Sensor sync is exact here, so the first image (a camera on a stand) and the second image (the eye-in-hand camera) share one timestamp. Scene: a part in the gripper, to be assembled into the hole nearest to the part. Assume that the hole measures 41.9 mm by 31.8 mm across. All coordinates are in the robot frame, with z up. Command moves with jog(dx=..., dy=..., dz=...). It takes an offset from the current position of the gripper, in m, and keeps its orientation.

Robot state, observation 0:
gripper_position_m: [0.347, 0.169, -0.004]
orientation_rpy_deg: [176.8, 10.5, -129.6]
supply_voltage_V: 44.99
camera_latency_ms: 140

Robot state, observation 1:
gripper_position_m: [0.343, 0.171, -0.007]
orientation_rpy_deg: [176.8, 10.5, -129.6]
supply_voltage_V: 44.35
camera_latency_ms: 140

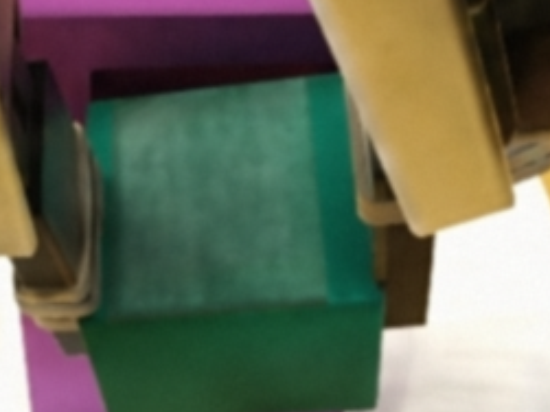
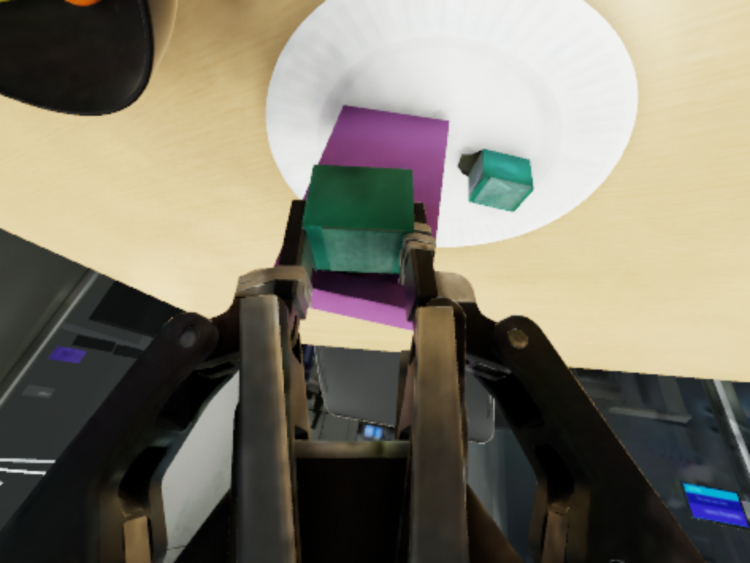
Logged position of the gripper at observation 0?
[0.347, 0.169, -0.004]

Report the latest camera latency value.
140 ms
